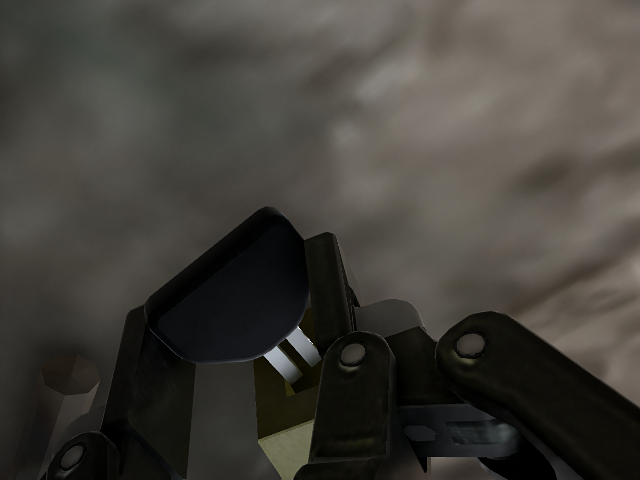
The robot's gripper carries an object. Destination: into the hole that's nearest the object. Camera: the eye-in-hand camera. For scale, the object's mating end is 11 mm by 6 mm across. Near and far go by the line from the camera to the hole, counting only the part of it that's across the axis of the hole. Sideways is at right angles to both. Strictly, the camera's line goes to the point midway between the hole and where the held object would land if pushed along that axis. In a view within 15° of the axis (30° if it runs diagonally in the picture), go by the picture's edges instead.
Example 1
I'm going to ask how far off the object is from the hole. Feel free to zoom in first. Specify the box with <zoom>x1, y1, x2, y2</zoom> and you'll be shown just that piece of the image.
<zoom>230, 240, 410, 420</zoom>
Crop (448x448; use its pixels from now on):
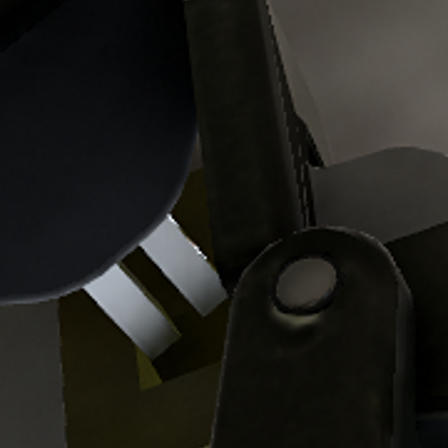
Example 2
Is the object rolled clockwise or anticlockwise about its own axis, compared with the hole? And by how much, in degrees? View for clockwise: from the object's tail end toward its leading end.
17 degrees anticlockwise
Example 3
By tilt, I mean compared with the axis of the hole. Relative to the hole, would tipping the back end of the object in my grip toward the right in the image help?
Yes
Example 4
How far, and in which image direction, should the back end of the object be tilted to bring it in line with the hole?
11° to the right
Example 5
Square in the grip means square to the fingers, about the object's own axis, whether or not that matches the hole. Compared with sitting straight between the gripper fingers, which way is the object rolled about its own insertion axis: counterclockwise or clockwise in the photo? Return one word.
counterclockwise
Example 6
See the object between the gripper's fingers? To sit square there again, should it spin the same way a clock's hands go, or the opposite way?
It should spin the same way as a clock's hands, by 20°.
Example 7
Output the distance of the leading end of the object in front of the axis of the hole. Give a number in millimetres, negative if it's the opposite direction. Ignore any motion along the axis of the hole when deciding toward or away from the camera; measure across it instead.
-2
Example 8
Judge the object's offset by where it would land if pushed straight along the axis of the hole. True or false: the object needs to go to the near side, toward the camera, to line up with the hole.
True
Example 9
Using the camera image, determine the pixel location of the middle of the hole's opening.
[196, 338]
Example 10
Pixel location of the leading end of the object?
[182, 311]
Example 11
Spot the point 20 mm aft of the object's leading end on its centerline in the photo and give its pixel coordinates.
[77, 193]
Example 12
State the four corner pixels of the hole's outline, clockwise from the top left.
[133, 332], [250, 288], [263, 345], [141, 390]
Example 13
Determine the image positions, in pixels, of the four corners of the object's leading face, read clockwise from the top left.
[132, 330], [211, 264], [232, 292], [151, 361]
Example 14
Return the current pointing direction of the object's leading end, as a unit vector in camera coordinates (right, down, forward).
[0.51, 0.70, 0.50]
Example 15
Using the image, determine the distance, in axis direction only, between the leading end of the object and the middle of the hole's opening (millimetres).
3
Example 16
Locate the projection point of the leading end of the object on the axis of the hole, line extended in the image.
[188, 322]
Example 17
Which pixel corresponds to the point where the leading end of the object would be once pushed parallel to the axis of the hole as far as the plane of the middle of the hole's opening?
[190, 327]
